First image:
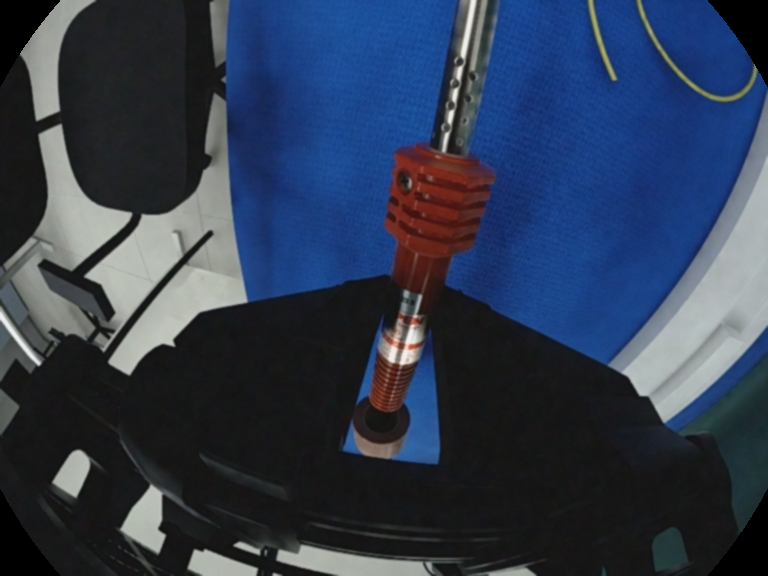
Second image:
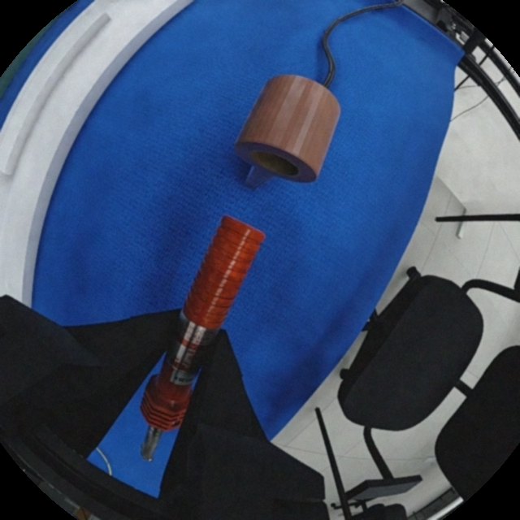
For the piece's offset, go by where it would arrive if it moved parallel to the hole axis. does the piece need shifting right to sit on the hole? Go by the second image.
yes
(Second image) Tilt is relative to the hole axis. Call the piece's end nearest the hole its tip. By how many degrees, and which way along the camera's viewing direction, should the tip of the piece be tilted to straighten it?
3° away from the camera
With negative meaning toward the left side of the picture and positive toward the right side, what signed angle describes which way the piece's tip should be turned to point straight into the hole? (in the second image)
-5°
